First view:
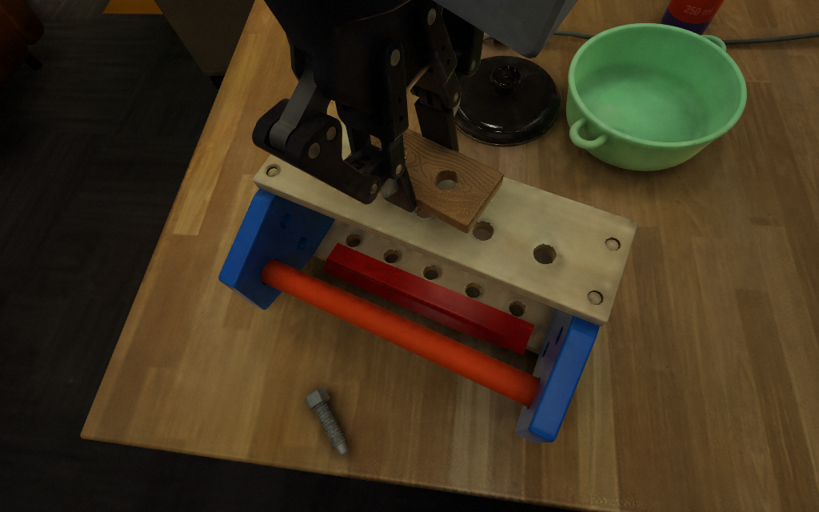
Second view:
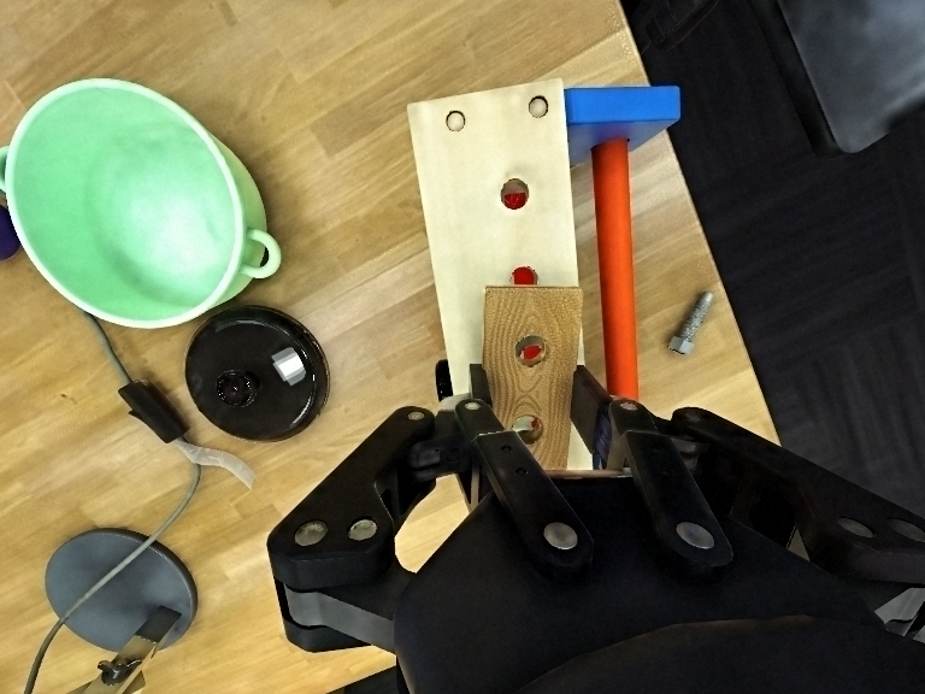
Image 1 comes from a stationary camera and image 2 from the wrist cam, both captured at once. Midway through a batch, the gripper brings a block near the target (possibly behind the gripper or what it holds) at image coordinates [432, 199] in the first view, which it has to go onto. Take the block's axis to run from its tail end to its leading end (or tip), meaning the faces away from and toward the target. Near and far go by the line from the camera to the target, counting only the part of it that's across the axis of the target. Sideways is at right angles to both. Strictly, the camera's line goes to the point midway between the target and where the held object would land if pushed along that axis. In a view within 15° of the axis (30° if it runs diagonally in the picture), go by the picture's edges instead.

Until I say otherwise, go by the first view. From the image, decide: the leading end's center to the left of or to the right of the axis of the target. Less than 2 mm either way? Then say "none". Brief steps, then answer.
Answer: Leading end at (422,176), target at (432,199)
Gap along the axis ≈ 23.1 mm
Pushed straight on, it lands at (424,196)
Its miss has a component of 7.4 px to the left
Scale that way ≈ 1.51 px/mm
Offset = 7.4 / 1.51 = 4.9 mm
=> Left
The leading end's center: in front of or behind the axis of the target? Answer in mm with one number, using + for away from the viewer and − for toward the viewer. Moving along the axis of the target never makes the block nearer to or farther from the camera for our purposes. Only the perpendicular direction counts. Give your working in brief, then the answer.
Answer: The first view: leading end at (422,176), target at (432,199)
The second view: leading end at (524,382), target at (516,359)
Let g be the gap along the axis, d the offset away from the first view's camera, and s the offset to the right in the first view
s ≈ -4.9 mm
In the first view it looks 14.2 mm out along the axis: 0.53 g + 0.85 d + 0.01 s = 14.2
In the second view it looks -1.5 mm across the axis (right is positive): -0.99 d - 0.16 s = -1.5
Solving: g = 23.2 mm, d = 2.3 mm
=> 2.3
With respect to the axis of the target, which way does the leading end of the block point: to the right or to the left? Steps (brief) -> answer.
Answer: Leading end at (422,176)
10 mm back along its center line: (421,166)
If it were straight, that would be at (422,166)
The difference has a component of 0.8 px to the left
At about 1.68 px/mm, that's 0.8 / 1.68 = 0.5 mm
Its tail end leans asin(0.5 / 10) = 3° that way, so its leading end points to the right
=> Right
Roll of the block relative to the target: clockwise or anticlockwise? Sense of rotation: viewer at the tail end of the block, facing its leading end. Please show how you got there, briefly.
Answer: Across its leading end, its midline runs from (366,147) to (485,208)
Matched to the target, that would run from (360,155) to (491,199)
So it's rolled about 9° clockwise
=> Clockwise
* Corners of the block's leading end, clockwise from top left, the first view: (384,126), (503,183), (467,235), (347,170)
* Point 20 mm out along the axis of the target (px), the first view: (431,181)
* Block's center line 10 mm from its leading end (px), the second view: (528,391)
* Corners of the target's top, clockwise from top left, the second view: (404,102), (563,74), (600,554), (480,568)
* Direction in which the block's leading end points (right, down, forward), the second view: [-0.02, -0.25, 0.97]
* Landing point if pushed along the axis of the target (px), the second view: (517,368)
